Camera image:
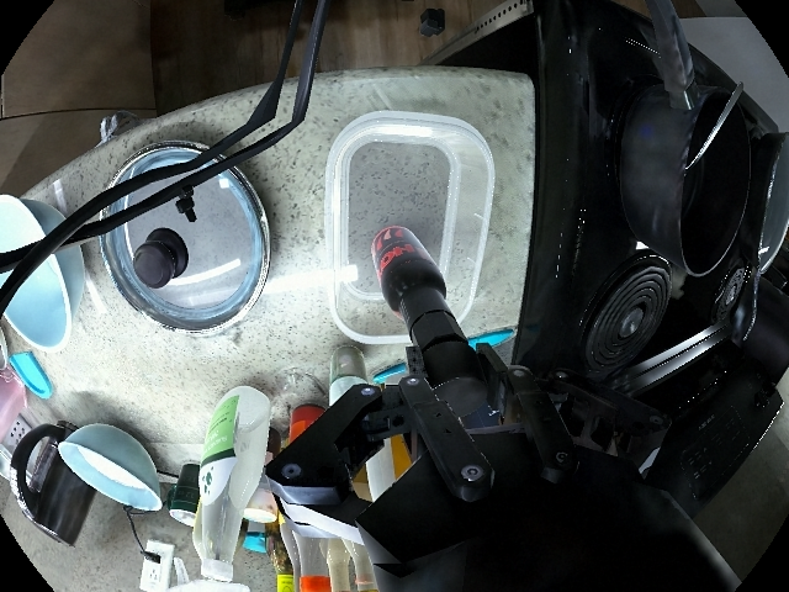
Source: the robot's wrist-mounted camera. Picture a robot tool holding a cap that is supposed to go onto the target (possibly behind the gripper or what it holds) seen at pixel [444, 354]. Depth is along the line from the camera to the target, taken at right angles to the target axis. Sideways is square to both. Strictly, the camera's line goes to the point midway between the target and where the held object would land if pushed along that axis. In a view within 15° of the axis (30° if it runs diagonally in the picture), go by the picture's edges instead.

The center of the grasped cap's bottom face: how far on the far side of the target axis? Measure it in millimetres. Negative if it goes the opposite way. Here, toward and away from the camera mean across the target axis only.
4.7
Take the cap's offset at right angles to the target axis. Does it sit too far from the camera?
Yes.
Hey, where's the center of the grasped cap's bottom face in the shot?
[447, 364]
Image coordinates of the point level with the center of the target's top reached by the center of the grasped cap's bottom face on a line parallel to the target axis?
[445, 360]
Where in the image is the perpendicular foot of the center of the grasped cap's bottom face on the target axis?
[446, 358]
